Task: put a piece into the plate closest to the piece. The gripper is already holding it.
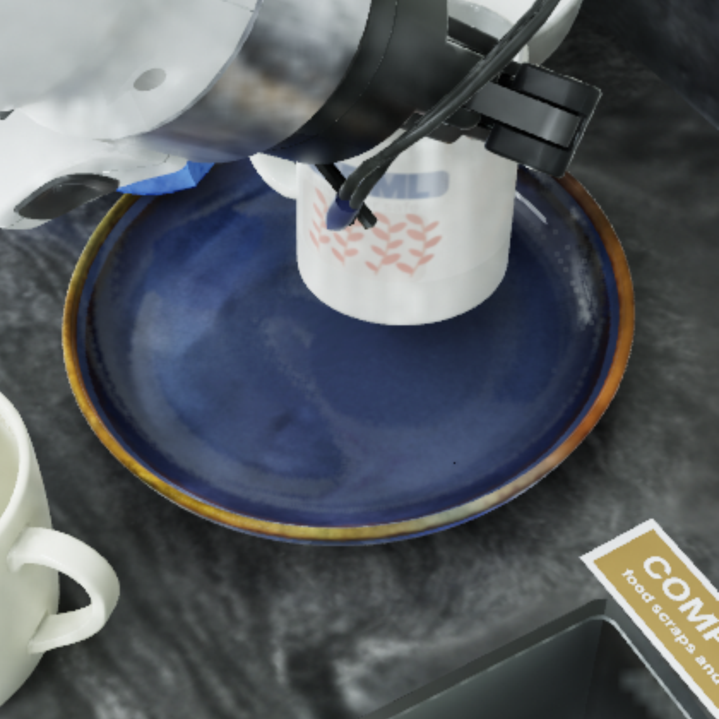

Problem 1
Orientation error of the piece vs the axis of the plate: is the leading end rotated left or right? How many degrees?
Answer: 3° left
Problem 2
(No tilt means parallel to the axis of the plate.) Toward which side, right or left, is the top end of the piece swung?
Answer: right
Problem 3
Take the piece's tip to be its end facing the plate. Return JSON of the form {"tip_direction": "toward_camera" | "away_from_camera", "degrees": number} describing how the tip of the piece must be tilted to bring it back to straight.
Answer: {"tip_direction": "away_from_camera", "degrees": 10}
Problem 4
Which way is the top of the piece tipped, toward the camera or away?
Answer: away
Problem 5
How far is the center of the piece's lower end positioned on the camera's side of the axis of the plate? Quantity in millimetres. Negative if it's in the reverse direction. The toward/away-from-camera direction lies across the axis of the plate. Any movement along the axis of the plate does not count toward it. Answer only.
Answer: -8.5
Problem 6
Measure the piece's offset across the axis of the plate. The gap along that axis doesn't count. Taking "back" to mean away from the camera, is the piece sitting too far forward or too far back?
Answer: too far back
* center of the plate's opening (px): (338, 300)
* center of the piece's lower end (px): (401, 260)
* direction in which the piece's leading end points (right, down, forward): [0.12, 0.70, 0.70]
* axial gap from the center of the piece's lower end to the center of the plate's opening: 12.2 mm
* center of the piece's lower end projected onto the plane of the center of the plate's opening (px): (401, 280)
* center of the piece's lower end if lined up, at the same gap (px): (337, 280)
